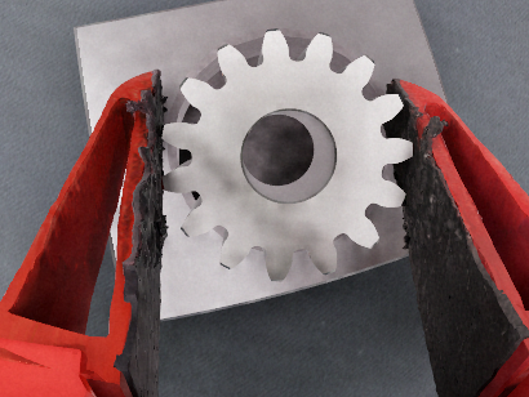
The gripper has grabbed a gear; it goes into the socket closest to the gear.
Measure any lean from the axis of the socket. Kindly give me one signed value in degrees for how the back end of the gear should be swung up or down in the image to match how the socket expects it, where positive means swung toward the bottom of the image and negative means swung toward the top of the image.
-9°
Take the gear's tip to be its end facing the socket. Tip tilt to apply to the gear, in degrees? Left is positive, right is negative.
+5°
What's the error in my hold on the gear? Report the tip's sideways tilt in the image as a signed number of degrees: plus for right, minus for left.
5°
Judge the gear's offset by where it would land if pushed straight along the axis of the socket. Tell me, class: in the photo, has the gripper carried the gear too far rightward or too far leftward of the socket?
It has carried it too far leftward.
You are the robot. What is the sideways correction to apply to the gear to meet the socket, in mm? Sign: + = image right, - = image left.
+2.3 mm
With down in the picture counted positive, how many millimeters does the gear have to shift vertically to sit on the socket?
-3.4 mm
